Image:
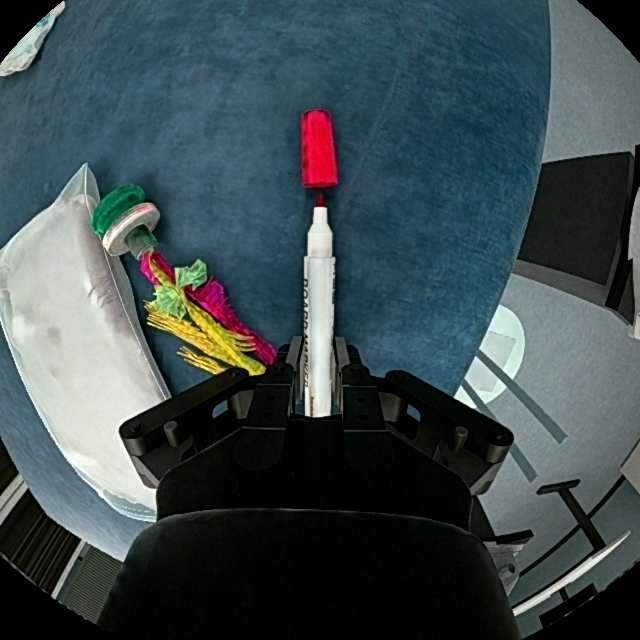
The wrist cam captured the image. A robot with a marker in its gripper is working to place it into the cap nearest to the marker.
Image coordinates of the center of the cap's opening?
(320, 184)
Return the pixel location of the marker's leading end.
(320, 194)
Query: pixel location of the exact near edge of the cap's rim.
(320, 182)
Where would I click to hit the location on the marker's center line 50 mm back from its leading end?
(319, 291)
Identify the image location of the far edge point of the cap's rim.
(320, 186)
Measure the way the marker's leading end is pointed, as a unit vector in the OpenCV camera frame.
[0.01, -0.95, -0.30]
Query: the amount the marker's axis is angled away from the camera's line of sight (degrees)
82°
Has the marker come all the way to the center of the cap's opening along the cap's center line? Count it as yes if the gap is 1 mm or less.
No
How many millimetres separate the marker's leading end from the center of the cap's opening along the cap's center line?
5 mm
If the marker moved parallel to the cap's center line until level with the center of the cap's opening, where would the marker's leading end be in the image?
(320, 184)
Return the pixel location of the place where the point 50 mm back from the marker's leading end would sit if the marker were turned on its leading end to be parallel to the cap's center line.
(326, 290)
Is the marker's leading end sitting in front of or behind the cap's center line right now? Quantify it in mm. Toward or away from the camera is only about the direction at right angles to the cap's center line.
Can't tell exactly from this view: somewhere between 4 mm in front and 11 mm behind. I'd look again from closer, or from another side.
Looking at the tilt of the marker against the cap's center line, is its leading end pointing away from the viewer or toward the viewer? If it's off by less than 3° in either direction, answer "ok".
ok
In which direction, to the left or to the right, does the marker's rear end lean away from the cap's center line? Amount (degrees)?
Left, 4°
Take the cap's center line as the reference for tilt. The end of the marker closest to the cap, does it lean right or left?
It leans right.
